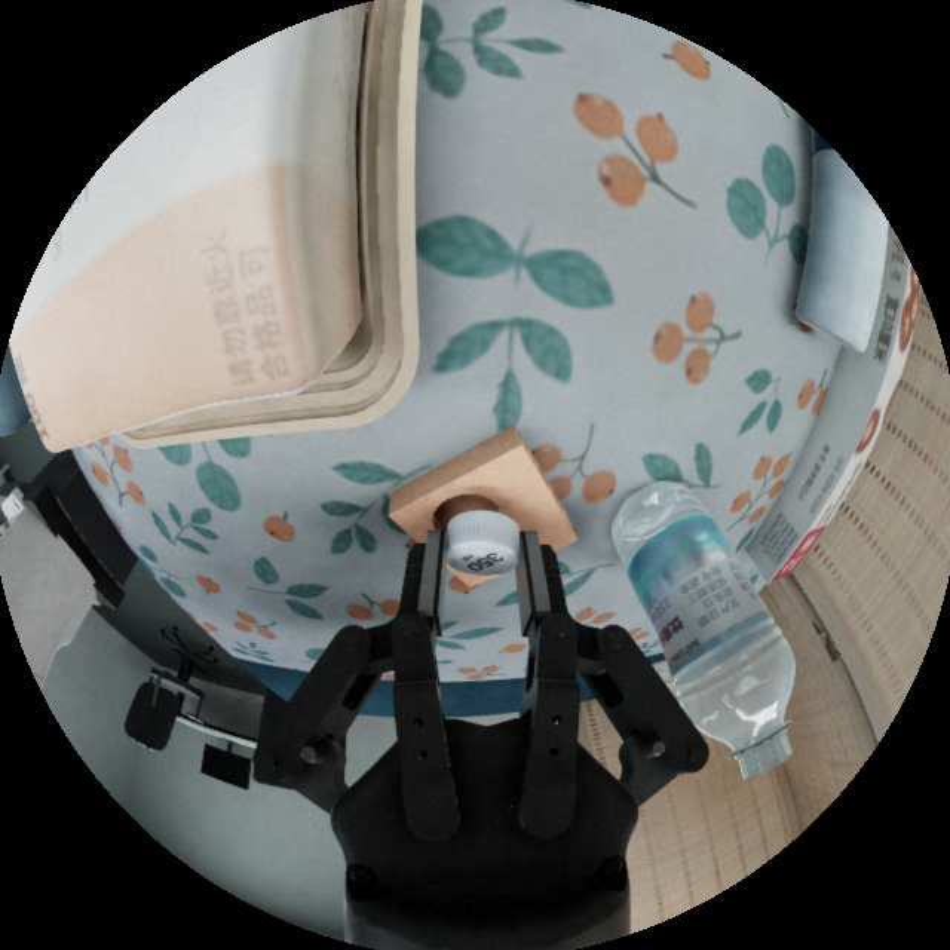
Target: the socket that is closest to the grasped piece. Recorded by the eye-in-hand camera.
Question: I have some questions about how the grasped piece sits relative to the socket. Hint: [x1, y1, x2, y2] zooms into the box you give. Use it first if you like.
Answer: [430, 420, 580, 570]
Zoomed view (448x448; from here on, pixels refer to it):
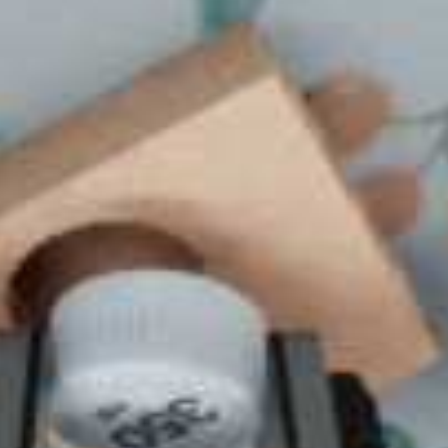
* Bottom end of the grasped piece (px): [158, 329]
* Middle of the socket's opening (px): [109, 300]
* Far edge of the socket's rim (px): [118, 366]
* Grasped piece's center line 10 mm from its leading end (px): [154, 393]
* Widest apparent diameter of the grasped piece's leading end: 215 px
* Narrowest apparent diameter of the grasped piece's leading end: 111 px
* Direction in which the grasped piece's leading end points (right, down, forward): [0.07, -0.75, 0.65]
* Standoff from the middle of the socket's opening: 15.9 mm
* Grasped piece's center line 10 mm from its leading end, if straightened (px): [166, 384]
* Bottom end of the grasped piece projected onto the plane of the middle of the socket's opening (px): [147, 252]
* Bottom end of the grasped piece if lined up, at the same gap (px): [117, 377]

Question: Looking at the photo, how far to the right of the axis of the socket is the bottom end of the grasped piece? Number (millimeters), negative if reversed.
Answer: +6.6

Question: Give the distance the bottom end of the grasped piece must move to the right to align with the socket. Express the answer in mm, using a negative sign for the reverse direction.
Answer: -6.6

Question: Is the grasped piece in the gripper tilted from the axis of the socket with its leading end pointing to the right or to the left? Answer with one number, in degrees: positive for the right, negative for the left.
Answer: +10

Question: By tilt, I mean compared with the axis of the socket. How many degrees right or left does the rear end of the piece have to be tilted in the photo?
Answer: 10° right.

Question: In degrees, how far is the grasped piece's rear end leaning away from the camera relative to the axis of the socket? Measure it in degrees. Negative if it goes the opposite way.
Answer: +11

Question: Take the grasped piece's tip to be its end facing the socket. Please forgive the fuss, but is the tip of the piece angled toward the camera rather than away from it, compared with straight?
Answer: Yes

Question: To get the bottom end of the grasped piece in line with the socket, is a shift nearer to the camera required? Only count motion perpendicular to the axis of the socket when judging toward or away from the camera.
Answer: No

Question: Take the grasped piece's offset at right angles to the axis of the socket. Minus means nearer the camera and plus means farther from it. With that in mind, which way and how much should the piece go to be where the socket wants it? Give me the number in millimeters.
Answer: +9.2 mm
